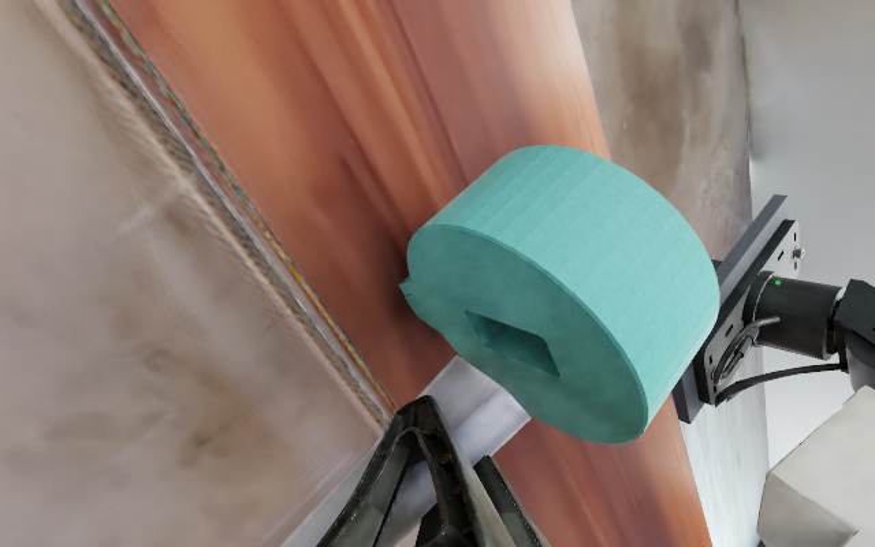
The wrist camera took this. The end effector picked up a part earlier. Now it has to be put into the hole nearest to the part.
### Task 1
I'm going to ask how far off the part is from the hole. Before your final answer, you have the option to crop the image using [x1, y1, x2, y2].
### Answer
[390, 280, 640, 530]
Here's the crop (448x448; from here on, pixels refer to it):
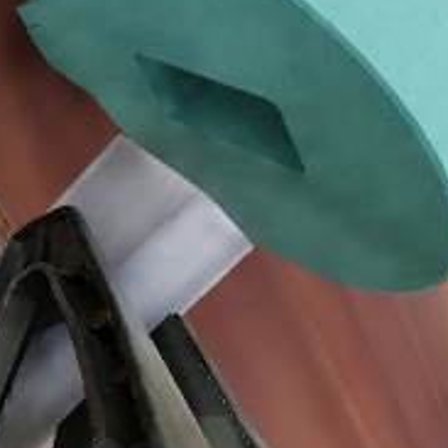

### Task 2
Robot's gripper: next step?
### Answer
Tilt the part's tail end 13 degrees nearer to the camera, pivoting on its leading end. Twist it 9 degrees clockwise, as seen from its tail end. Move the part 4.7 mm to the left and 9.3 mm nearer to the camera. Then guide it straight in.
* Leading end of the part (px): (182, 186)
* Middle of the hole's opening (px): (214, 109)
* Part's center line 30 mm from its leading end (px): (71, 309)
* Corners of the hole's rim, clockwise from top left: (130, 50), (276, 102), (308, 175), (165, 116)
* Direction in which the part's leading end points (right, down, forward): [0.69, -0.70, 0.18]
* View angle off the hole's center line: 66 degrees
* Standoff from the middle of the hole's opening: 12.0 mm
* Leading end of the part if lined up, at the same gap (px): (173, 155)
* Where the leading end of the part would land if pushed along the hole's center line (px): (221, 141)
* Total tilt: 13 degrees
